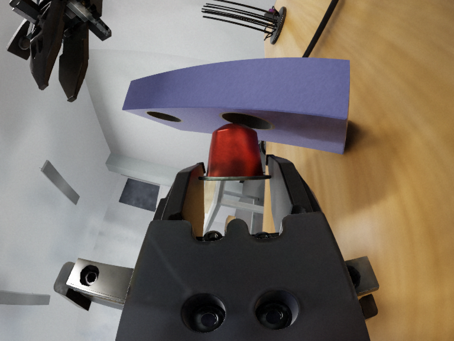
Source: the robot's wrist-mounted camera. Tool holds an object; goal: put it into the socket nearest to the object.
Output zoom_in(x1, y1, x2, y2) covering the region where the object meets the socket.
zoom_in(160, 70, 280, 190)
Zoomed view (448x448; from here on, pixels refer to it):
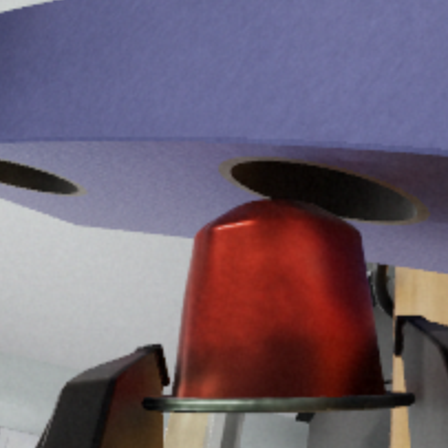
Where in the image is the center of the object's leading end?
(275, 208)
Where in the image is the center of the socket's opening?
(323, 193)
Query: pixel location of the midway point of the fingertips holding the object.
(280, 348)
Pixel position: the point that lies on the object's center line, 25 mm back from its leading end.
(278, 389)
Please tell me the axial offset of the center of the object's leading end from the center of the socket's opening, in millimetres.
4.6 mm
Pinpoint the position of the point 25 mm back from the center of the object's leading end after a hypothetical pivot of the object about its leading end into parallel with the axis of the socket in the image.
(234, 384)
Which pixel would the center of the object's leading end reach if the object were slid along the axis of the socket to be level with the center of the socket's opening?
(282, 177)
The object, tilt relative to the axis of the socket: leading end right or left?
left
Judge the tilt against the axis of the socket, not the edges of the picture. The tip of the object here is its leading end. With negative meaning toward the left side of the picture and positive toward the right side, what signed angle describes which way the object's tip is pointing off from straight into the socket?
-14°
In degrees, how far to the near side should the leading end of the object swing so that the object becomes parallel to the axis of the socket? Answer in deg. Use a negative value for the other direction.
1
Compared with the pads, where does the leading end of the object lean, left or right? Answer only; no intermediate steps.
right
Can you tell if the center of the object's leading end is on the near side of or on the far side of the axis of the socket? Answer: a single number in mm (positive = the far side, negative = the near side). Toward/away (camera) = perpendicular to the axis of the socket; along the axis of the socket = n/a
-4.0
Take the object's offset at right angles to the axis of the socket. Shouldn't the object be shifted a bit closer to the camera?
No
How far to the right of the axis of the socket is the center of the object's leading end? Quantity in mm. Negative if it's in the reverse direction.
-6.2
